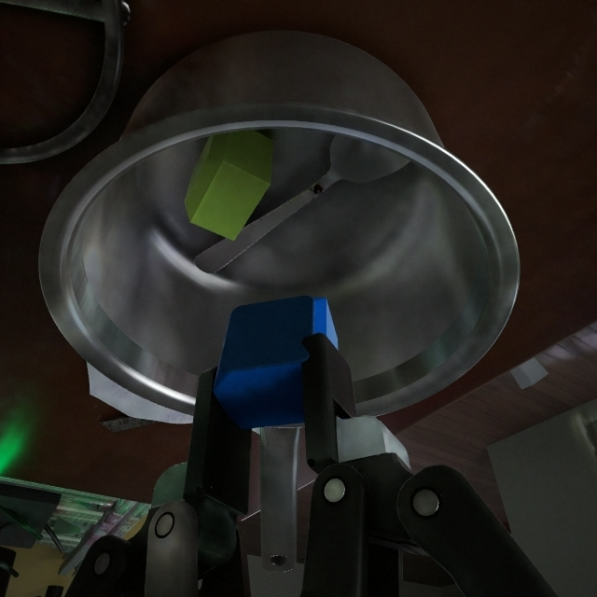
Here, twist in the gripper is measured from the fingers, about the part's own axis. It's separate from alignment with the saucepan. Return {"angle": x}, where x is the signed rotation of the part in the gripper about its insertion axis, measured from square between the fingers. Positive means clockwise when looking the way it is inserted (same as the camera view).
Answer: {"angle": 14}

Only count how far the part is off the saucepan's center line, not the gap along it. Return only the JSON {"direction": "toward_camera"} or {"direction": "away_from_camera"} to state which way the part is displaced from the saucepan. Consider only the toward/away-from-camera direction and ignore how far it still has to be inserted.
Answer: {"direction": "toward_camera"}

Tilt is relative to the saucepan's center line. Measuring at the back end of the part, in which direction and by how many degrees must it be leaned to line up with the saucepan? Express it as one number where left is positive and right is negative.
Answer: -3°

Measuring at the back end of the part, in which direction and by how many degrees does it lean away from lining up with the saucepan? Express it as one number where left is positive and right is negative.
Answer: +3°

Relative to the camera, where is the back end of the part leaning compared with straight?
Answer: Toward the camera
